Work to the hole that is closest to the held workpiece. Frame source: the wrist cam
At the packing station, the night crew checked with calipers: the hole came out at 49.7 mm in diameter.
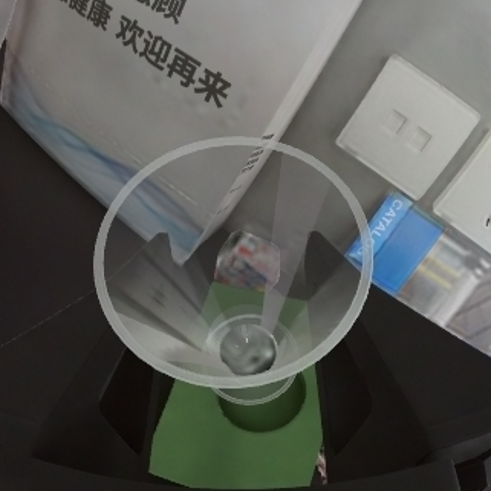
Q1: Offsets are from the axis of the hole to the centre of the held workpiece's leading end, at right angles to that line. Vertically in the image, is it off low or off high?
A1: High
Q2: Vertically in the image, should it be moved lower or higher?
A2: Lower
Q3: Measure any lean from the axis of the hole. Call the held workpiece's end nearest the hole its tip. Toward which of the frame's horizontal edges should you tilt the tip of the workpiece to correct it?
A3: Toward the bottom edge
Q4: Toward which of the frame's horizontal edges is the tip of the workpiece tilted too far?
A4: Toward the top edge
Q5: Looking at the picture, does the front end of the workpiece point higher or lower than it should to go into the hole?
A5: higher
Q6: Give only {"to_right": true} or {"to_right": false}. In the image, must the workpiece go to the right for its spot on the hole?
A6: {"to_right": true}
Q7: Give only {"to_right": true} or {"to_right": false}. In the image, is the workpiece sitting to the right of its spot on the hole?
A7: {"to_right": false}
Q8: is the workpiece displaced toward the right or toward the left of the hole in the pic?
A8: toward the left
